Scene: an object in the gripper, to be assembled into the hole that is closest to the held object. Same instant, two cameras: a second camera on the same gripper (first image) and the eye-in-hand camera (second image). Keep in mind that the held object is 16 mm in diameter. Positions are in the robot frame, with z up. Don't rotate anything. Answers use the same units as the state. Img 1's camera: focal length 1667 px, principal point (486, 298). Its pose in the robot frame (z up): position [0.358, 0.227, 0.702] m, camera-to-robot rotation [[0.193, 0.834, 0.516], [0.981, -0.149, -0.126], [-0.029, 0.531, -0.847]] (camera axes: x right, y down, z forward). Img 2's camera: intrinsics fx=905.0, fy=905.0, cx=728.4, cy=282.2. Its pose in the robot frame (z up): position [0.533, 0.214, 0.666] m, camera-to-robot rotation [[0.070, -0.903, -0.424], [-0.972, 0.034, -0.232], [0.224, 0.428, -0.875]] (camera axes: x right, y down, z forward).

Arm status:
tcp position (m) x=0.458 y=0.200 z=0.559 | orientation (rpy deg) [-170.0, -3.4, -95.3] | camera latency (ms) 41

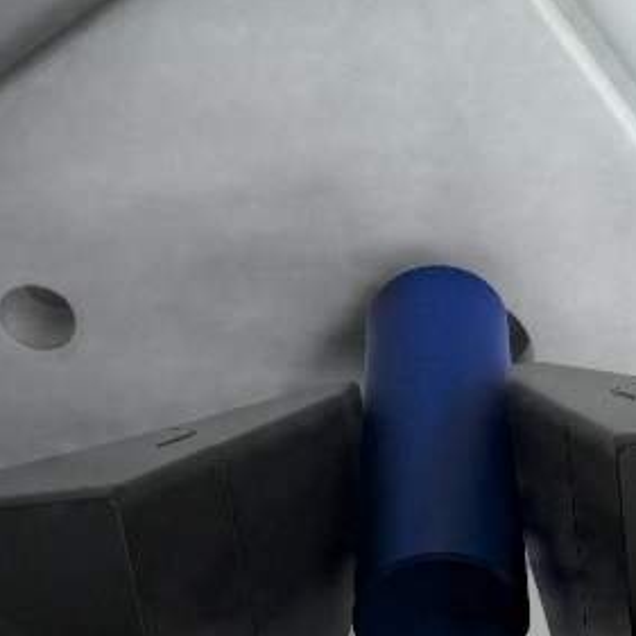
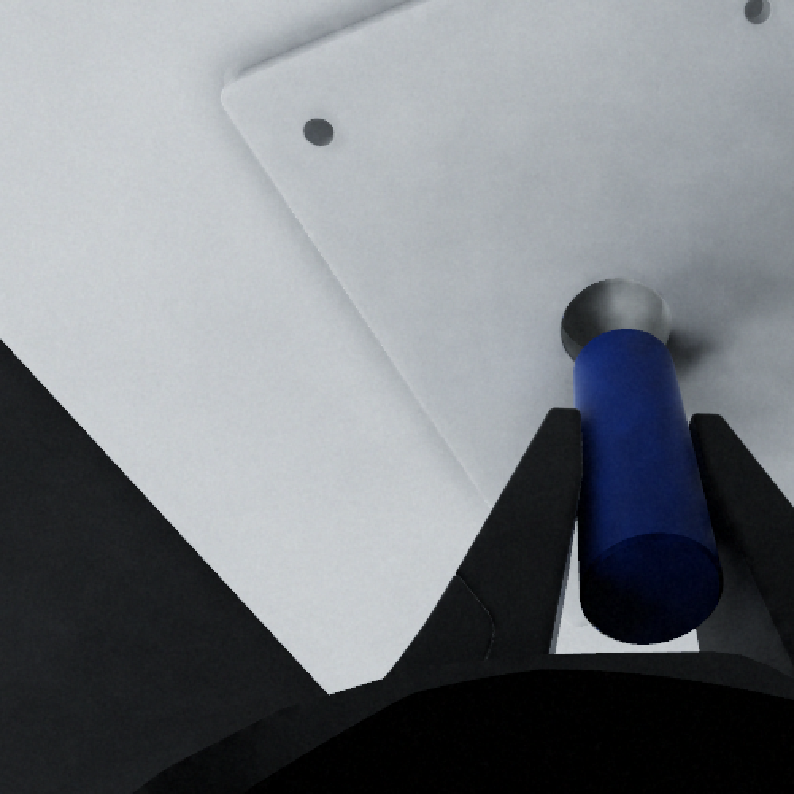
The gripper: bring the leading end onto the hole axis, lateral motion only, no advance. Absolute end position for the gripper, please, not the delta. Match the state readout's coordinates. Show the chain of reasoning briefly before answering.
Now at x=0.458 y=0.200 z=0.559
Move by x=0.007 y=0.001 z=0.000
x: 0.458 + 0.007 = 0.465
y: 0.200 + 0.001 = 0.201
z: 0.559 + 0.000 = 0.559
Answer: x=0.465 y=0.201 z=0.559
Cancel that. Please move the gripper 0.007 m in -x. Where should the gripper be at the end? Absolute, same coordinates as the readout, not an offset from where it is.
x=0.451 y=0.200 z=0.559
